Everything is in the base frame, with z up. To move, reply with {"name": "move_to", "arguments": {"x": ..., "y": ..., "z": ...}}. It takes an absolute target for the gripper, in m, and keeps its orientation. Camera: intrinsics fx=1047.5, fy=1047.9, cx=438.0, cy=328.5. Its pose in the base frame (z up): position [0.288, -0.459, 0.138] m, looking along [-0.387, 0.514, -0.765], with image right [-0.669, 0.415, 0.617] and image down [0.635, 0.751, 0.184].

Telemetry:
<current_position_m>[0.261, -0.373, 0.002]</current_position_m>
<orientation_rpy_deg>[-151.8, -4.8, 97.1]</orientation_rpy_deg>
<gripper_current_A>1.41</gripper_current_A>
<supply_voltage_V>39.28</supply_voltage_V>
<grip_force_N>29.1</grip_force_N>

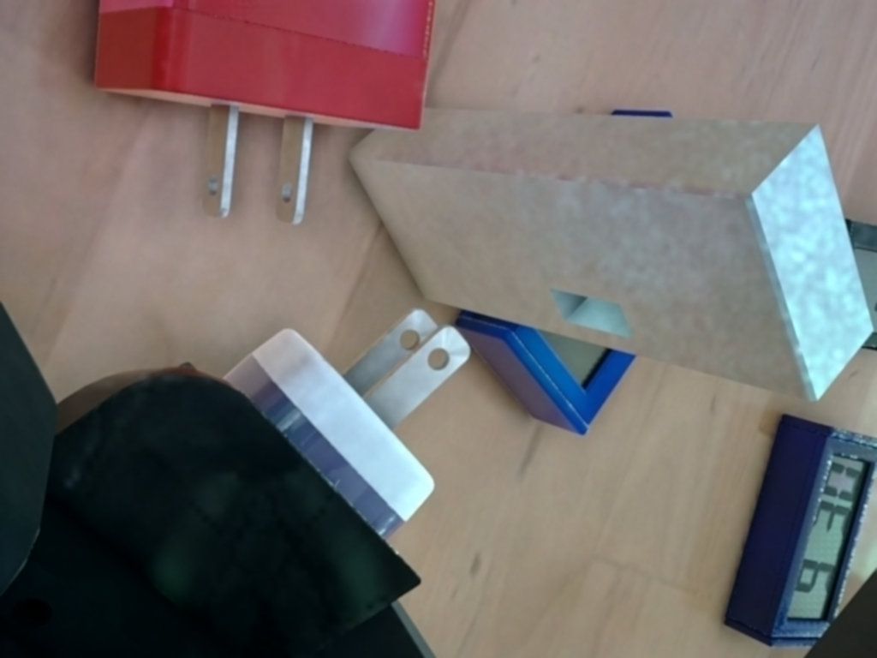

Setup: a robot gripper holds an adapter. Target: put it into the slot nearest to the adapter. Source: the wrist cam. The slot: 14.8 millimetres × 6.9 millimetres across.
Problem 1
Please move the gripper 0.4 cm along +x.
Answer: {"name": "move_to", "arguments": {"x": 0.265, "y": -0.373, "z": 0.002}}
